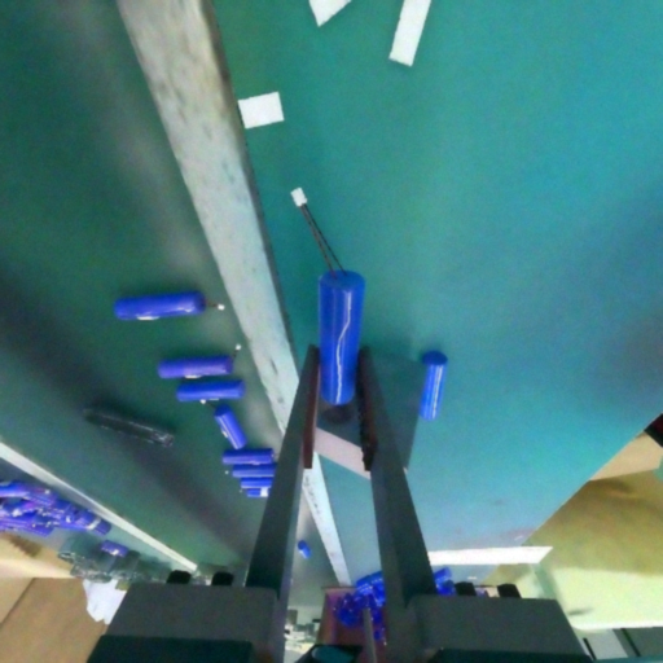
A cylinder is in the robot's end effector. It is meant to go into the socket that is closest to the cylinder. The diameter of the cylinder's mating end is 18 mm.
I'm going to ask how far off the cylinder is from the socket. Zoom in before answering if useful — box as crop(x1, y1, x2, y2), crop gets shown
crop(240, 290, 400, 450)
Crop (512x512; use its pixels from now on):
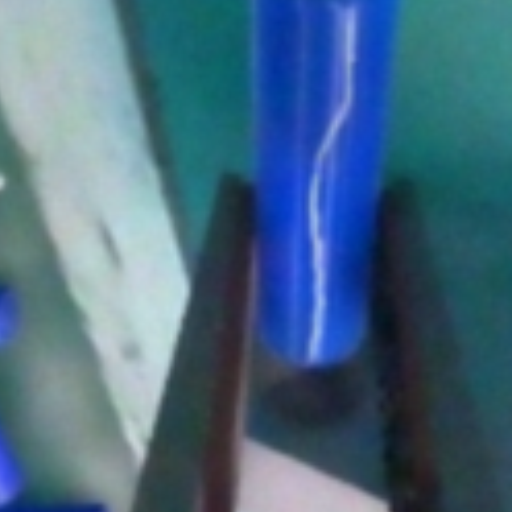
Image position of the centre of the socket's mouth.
(310, 378)
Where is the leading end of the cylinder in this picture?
(311, 326)
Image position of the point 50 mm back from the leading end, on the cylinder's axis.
(320, 80)
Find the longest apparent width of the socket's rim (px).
115 px
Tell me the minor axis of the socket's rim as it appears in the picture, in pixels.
95 px
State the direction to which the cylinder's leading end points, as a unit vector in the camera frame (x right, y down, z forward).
[-0.01, 0.80, 0.60]
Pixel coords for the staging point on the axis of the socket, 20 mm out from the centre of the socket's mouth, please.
(320, 300)
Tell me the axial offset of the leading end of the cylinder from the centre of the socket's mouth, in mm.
10 mm
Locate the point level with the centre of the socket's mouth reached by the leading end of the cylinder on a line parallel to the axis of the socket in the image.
(306, 364)
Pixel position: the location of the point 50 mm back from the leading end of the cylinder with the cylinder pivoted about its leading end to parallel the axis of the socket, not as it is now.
(342, 79)
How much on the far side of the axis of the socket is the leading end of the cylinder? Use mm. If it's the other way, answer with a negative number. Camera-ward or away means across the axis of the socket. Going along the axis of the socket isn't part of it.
3
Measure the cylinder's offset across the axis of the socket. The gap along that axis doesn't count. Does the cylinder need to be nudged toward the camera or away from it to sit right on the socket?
Toward it
